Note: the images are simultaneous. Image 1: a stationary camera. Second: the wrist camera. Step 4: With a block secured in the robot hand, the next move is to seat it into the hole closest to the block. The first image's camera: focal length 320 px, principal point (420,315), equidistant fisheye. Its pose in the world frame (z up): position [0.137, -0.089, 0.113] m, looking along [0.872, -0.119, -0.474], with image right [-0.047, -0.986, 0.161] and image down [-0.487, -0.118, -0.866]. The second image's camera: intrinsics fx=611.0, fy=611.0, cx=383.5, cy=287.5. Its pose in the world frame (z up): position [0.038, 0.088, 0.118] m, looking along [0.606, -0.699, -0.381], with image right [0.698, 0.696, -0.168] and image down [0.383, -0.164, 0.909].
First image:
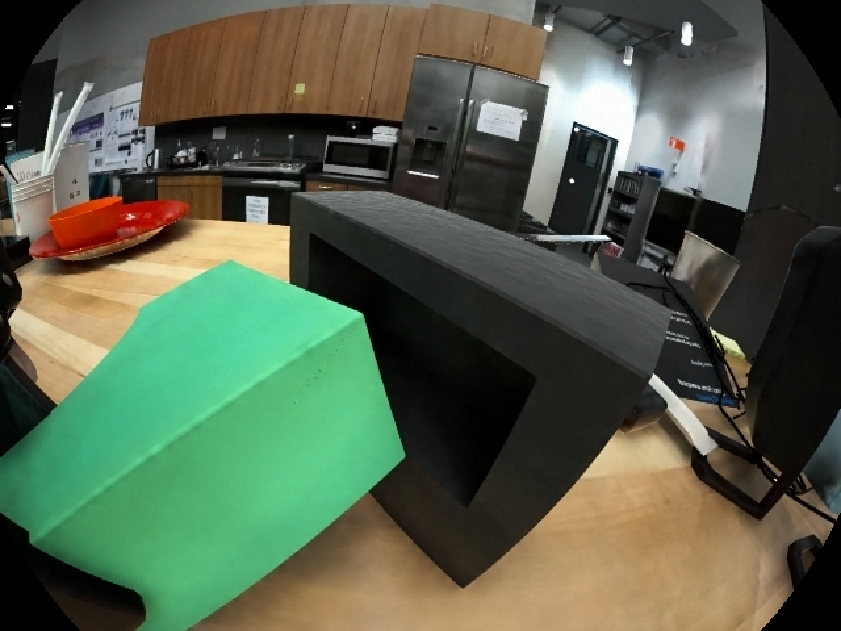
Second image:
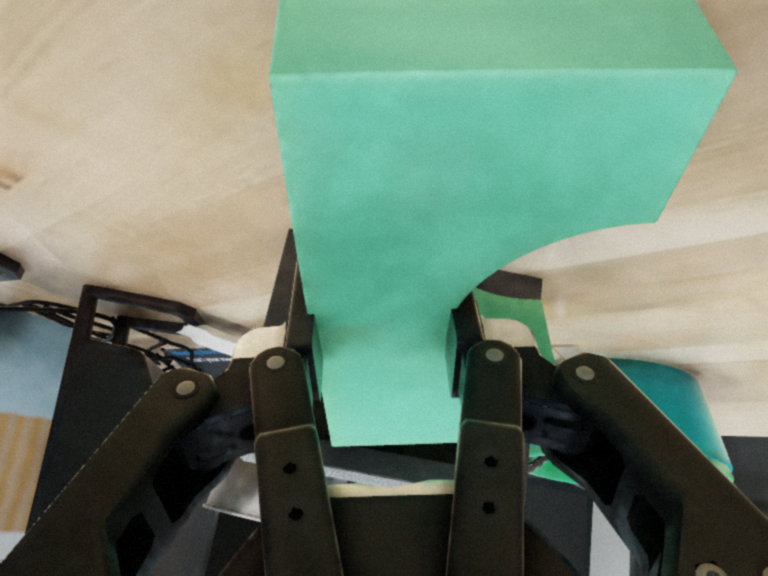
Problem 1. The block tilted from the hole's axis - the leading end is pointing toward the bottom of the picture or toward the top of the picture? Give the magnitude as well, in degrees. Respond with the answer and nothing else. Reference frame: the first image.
Up, 15.2°
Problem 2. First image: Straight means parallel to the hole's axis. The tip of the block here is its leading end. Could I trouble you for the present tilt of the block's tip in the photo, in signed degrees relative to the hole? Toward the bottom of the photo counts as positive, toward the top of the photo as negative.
-15.2°
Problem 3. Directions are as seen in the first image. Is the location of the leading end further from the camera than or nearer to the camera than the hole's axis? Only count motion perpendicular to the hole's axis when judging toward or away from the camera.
Further
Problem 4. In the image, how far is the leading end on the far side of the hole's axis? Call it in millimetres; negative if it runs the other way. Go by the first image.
11.8
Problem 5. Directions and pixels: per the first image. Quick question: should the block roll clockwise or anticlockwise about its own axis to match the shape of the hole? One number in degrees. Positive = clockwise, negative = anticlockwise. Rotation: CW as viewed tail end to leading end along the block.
10.8
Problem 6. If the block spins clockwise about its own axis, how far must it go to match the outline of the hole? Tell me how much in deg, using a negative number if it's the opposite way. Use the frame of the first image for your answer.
10.8
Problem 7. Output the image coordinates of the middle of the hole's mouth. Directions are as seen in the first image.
(373,354)
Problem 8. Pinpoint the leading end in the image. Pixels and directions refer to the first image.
(294,337)
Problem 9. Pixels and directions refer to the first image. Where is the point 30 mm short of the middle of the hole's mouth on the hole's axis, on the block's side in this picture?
(259,392)
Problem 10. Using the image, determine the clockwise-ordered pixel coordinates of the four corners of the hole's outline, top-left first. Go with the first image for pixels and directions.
(309,230), (537,377), (466,509), (308,342)
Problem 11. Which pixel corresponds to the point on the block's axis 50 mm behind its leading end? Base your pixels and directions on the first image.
(137,440)
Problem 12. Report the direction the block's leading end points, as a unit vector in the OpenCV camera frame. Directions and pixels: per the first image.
[0.66, -0.47, 0.59]
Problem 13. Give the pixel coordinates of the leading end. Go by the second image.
(431,396)
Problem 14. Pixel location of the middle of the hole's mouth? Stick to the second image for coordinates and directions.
(387,396)
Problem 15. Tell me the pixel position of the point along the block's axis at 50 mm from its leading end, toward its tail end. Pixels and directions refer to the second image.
(442,324)
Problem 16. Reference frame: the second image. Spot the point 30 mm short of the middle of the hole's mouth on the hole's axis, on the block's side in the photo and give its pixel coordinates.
(396,379)
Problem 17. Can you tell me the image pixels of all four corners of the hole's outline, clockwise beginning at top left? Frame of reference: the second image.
(300,328), (490,364), (479,469), (275,431)
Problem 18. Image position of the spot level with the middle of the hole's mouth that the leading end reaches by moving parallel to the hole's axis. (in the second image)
(425,404)
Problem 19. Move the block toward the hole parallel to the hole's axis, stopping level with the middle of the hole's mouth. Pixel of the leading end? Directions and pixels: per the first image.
(342,324)
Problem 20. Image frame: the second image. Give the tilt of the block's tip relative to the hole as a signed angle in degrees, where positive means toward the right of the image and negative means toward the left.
+5.2°
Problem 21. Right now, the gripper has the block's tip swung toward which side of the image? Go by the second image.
Right
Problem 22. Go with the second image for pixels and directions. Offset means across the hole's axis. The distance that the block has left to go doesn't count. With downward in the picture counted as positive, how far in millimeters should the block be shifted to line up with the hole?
-2.8 mm
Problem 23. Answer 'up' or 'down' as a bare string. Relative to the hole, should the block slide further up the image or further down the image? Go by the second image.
up
